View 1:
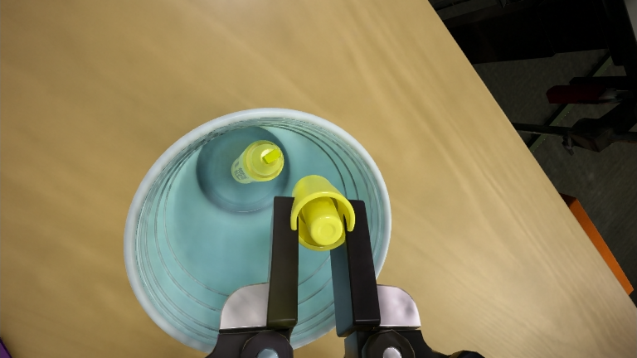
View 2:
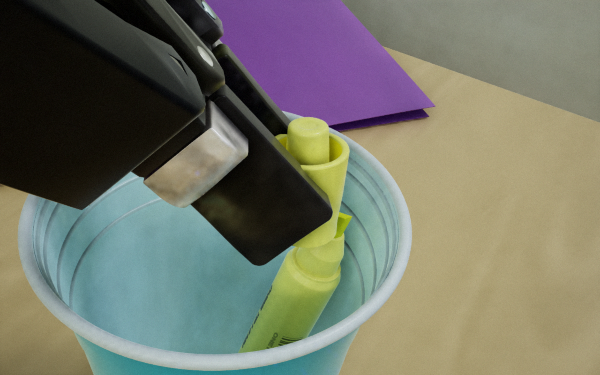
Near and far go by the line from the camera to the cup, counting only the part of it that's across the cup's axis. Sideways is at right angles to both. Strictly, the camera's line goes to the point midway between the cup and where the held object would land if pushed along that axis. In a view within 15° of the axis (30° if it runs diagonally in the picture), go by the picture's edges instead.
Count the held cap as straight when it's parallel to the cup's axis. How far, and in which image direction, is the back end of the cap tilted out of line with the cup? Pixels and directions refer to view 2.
3.4° to the left
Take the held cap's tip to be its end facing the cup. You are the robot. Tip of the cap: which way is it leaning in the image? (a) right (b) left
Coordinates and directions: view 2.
a
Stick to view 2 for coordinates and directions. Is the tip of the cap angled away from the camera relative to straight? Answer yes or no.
no
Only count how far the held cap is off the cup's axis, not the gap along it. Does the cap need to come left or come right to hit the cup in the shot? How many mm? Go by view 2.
Left, 21 mm
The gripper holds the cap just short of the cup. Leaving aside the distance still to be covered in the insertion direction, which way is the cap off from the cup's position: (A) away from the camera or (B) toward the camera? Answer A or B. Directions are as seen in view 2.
B
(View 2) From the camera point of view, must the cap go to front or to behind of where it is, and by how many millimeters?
To behind, 10 mm
